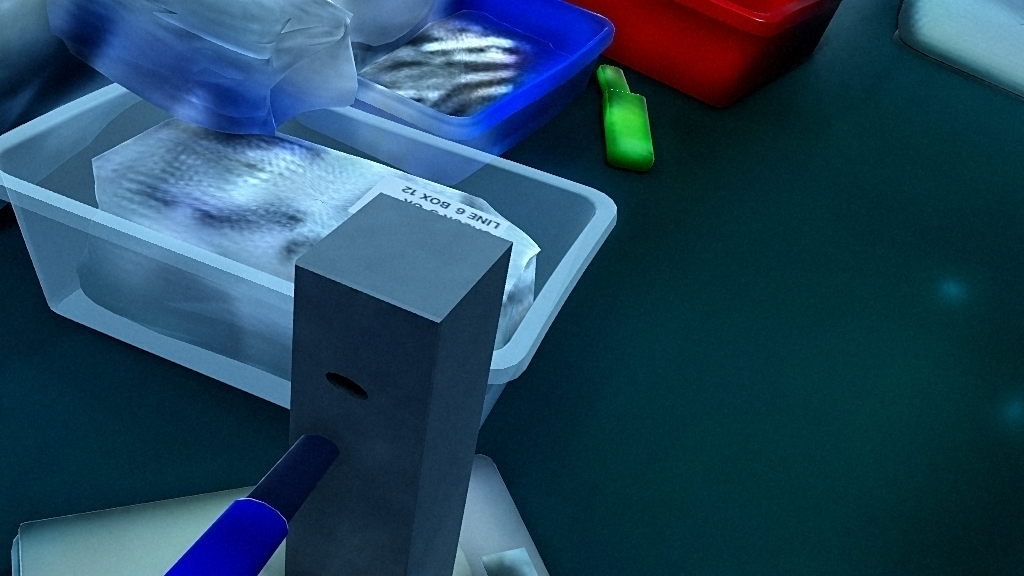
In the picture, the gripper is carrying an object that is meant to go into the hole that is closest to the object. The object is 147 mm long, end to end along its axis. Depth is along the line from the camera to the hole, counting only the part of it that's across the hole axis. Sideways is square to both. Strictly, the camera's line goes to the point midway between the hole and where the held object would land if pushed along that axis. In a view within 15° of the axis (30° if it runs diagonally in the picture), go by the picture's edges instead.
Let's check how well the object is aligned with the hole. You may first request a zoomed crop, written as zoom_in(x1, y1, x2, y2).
zoom_in(130, 286, 420, 576)
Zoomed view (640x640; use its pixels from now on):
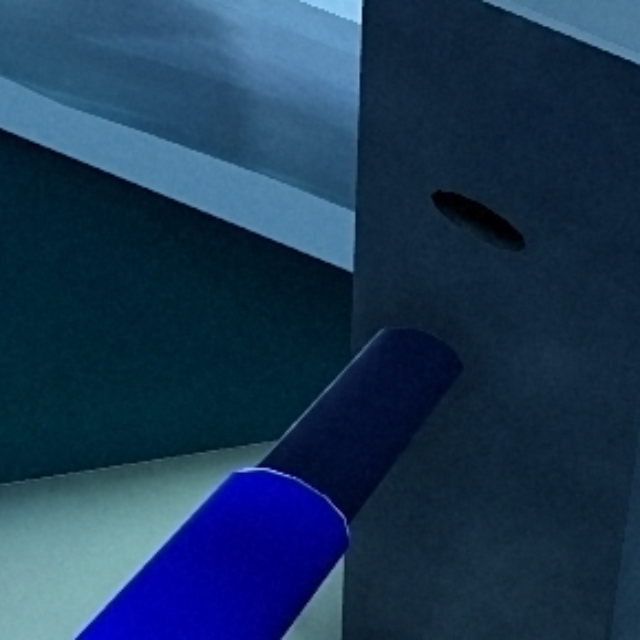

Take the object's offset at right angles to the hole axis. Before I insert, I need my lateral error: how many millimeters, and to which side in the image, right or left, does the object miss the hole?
3.6 mm, right

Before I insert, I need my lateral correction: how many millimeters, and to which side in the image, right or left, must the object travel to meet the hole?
3.6 mm, left

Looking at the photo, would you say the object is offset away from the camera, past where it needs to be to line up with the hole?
Yes

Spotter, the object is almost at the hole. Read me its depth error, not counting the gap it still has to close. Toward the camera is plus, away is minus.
-1.0 mm

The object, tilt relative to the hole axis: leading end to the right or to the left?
left

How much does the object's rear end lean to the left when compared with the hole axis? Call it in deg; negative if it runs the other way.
-2

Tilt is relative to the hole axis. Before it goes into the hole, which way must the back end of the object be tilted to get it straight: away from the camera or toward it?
The back end must be tilted 5° away from the camera.
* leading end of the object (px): (435, 334)
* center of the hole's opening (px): (478, 221)
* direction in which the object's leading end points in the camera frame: [0.33, -0.46, 0.83]

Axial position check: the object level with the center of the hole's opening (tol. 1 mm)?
no
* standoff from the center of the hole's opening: 10.2 mm
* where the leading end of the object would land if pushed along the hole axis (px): (506, 257)
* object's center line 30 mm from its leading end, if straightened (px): (180, 610)
